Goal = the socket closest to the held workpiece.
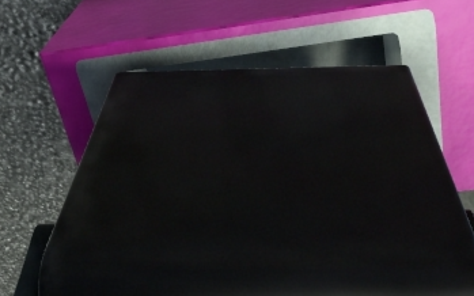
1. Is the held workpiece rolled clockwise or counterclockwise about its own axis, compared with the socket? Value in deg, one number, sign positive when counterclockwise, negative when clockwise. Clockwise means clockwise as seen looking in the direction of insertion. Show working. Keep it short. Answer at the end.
Across its leading end, its midline runs from (126, 136) to (405, 129)
Matched to the socket, that would run from (130, 149) to (405, 115)
So it's rolled about 7° clockwise
Answer: -7
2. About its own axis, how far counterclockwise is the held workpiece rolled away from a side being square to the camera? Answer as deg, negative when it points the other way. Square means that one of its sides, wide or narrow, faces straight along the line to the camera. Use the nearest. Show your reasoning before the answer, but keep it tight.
Across its leading end, its midline runs from (126, 136) to (405, 129)
Square to the camera, that would run from (125, 131) to (404, 134)
So it's rolled about 2° counterclockwise
Answer: 2
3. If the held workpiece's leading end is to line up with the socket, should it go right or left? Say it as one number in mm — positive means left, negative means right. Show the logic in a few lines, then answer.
Leading end at (264, 133), socket at (265, 122)
Gap along the axis ≈ 3.6 mm
Pushed straight in, it lands at (264, 125)
Its miss has a component of 1.2 px left
Scale that way ≈ 3.86 px/mm
Offset = 1.2 / 3.86 = 0.3 mm
Answer: -0.3
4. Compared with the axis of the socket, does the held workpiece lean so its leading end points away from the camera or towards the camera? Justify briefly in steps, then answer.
If it were straight, the held workpiece would be seen about 33° from end-on
It's seen about 39° from end-on
Its tail end leans 39 - 33 = 6° away from the camera, so its leading end points towards the camera
Answer: towards
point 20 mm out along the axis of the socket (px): (265, 169)
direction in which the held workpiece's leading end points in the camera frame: [0.02, -0.48, 0.88]
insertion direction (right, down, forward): [0.02, -0.39, 0.92]
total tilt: 6°
